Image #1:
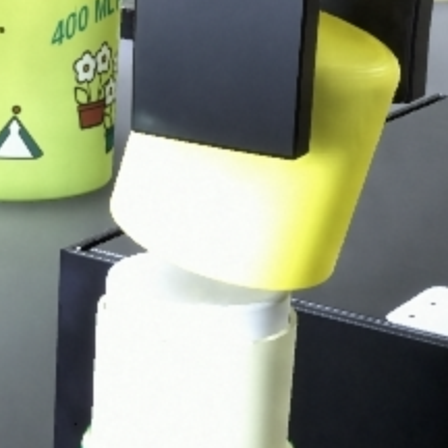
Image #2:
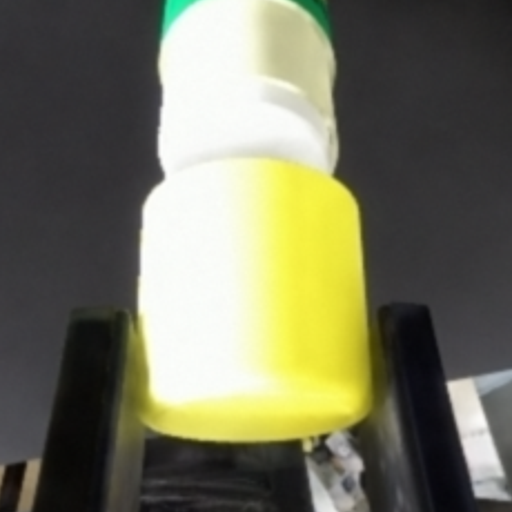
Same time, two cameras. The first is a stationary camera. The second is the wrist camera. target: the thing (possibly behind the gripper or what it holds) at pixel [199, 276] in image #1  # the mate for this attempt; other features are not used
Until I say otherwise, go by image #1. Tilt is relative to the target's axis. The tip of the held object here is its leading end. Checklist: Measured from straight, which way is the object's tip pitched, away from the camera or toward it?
The tip is pitched 5° away from the camera.
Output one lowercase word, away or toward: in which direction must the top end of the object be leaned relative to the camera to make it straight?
away
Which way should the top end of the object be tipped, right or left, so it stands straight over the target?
It should be tipped left.
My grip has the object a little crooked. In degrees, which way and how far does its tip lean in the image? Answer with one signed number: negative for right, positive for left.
13°
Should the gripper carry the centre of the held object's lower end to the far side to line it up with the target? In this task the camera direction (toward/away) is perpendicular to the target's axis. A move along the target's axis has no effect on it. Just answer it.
Yes
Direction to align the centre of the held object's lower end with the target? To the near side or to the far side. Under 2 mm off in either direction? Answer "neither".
neither
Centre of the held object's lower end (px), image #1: [222, 234]
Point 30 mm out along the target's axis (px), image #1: [213, 55]
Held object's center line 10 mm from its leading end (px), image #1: [243, 166]
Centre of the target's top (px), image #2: [249, 177]
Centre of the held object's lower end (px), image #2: [252, 222]
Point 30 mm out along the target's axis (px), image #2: [252, 348]
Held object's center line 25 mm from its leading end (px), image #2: [254, 388]
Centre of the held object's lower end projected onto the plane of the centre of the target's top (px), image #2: [251, 191]
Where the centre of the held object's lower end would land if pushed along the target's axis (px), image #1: [218, 279]
